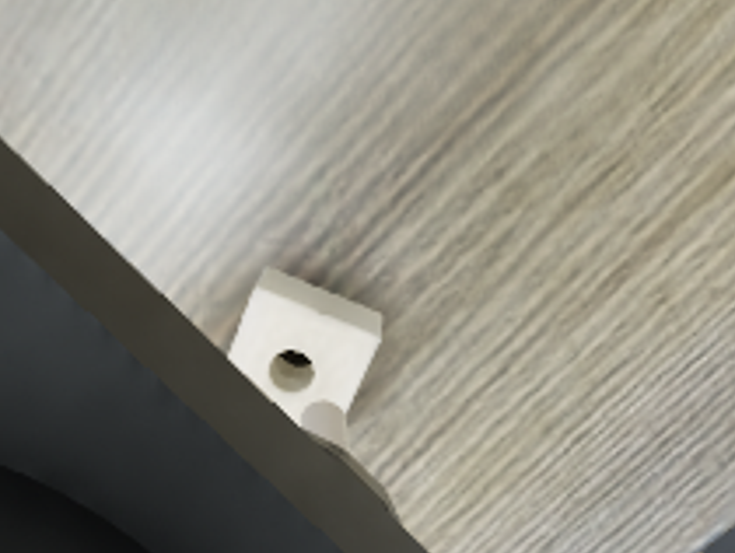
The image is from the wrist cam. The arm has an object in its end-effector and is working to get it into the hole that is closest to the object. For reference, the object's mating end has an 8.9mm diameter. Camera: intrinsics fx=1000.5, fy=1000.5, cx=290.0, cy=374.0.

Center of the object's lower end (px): x=322, y=419
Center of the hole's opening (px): x=291, y=372
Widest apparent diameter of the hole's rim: 46 px
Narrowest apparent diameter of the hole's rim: 41 px
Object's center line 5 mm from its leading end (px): x=323, y=431
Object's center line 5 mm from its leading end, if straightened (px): x=320, y=430
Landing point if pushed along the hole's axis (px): x=333, y=371
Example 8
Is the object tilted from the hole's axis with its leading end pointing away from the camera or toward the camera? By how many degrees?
Unclear from this view: somewhere between 18.0 degrees toward and 13.0 degrees away. A closer look or another angle would help.
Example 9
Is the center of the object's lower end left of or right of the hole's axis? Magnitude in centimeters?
0.86 cm right
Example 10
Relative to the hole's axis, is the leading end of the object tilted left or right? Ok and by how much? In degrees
Can't tell exactly from this view: probably between 33.0 degrees left and 3.0 degrees left. A closer look or another angle would help.
